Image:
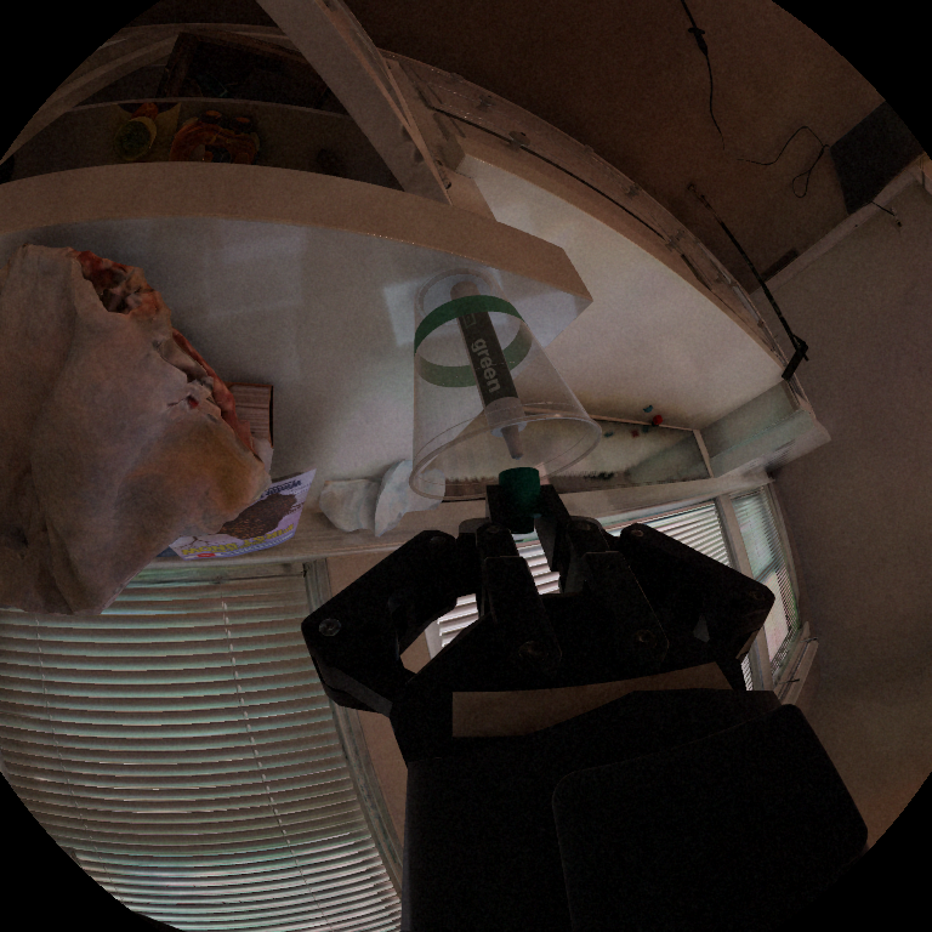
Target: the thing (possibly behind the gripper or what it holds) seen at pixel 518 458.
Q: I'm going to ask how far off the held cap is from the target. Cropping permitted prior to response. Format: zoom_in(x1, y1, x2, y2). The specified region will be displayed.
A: zoom_in(470, 420, 600, 550)
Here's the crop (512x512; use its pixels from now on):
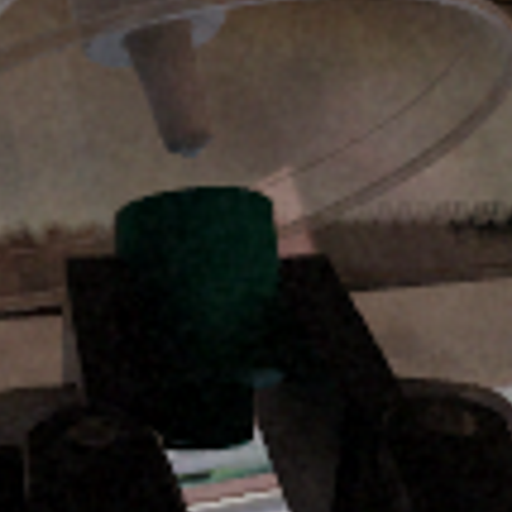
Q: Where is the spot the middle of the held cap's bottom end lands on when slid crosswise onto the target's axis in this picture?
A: (208, 203)
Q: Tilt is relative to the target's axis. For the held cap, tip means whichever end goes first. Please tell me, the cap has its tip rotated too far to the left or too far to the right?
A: Too far to the right.
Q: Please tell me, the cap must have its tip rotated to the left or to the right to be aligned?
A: To the left.
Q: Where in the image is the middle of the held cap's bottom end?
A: (192, 207)
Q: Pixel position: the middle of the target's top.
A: (193, 153)
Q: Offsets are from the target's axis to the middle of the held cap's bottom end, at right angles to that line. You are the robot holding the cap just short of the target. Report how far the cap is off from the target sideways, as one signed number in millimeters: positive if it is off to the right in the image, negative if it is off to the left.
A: -1.8 mm
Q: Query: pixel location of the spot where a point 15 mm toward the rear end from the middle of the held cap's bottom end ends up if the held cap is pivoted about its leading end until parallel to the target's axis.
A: (228, 331)
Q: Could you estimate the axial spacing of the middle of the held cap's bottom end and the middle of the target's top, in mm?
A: 6.2 mm
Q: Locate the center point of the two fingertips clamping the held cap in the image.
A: (190, 334)
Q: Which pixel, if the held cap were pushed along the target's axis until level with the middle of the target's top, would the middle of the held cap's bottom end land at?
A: (177, 156)
